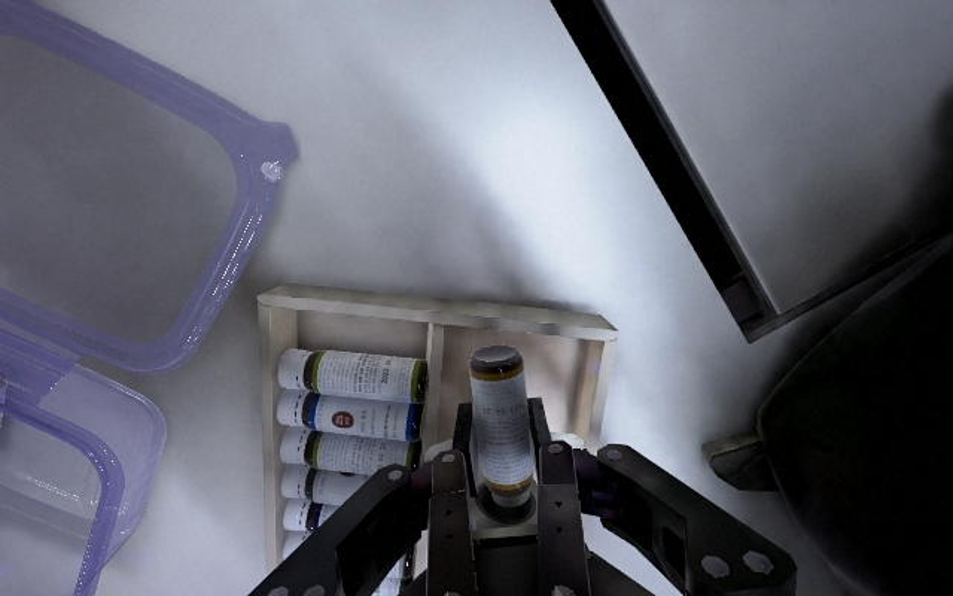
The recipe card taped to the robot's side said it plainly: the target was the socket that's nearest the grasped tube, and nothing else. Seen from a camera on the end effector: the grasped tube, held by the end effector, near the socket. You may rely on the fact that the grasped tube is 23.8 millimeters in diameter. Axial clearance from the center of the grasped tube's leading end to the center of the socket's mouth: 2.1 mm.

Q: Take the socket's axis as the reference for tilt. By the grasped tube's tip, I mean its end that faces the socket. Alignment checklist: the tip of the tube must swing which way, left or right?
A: left
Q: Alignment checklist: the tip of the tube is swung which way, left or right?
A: right
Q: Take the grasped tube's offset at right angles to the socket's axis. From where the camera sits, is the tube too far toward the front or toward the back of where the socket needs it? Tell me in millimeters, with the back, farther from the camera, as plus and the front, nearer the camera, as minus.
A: +2 mm
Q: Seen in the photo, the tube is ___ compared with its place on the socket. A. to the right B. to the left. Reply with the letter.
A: A
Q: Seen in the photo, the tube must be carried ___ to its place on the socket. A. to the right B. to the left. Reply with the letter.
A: B
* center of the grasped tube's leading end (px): (510, 493)
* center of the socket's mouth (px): (505, 499)
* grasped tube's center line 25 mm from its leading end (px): (505, 446)
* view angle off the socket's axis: 49.3 degrees
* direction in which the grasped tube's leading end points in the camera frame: [0.12, 0.97, 0.23]
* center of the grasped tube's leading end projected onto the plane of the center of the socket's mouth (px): (510, 496)
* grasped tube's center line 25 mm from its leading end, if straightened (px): (517, 447)
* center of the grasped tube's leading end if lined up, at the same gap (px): (506, 495)
